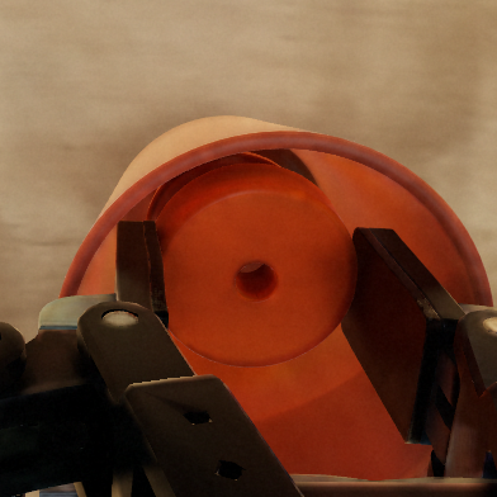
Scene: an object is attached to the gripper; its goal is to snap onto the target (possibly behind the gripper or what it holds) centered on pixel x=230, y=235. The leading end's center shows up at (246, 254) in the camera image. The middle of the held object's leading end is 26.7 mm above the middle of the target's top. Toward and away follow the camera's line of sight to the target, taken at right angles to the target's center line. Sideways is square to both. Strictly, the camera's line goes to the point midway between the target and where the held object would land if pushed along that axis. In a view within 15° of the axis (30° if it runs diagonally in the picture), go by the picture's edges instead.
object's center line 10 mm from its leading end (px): (255, 279)
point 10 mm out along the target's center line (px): (235, 249)
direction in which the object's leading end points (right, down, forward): [-0.02, -0.36, 0.93]
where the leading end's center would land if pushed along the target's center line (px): (231, 216)
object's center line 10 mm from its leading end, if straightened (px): (253, 272)
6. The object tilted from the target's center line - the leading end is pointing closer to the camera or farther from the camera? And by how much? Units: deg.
7.8° closer
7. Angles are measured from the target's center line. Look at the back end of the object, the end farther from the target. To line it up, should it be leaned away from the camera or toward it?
Toward it
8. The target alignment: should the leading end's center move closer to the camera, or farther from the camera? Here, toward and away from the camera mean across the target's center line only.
farther
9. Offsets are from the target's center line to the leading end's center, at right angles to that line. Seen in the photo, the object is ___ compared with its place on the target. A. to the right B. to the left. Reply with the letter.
A
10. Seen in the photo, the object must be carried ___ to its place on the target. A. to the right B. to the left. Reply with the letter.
B
